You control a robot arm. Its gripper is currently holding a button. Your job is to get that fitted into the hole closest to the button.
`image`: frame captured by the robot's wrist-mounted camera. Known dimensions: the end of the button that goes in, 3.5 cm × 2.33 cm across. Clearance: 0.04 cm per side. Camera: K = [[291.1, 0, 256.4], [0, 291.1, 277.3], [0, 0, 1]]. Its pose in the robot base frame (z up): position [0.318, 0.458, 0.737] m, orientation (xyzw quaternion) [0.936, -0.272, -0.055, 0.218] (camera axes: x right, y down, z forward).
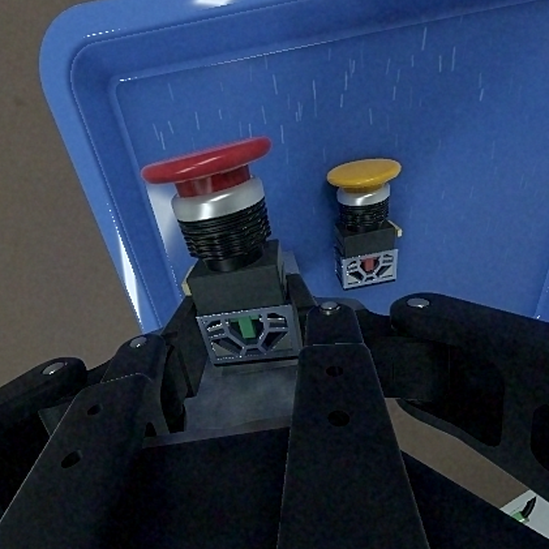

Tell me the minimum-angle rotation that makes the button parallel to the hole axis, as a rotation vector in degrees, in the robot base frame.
[-1, 0, -1]
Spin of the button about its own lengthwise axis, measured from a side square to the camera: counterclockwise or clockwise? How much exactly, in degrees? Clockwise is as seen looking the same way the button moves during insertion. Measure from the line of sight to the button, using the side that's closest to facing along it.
Clockwise, 15°
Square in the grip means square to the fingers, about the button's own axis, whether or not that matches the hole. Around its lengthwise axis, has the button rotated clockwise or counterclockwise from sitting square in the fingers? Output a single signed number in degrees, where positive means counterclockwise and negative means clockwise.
-8
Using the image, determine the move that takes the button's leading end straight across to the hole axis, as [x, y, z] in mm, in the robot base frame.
[-1.7, 0.6, 2.0]
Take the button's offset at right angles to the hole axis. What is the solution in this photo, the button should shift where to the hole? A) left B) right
A
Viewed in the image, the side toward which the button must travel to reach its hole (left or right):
Left
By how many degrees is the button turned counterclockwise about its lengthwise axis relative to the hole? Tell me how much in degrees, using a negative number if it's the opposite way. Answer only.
-6
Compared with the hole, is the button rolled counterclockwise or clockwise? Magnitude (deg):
Clockwise, 6°
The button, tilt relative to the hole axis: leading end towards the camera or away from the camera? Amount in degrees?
Away, 1°
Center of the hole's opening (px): (255, 349)
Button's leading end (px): (259, 345)
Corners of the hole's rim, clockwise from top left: (217, 339), (294, 325), (302, 363), (210, 378)
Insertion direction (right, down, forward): [0.21, 0.88, 0.43]
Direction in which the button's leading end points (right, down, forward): [0.22, 0.86, 0.45]
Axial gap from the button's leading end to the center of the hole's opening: 0.5 mm
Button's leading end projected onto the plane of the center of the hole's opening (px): (259, 346)
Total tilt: 2°
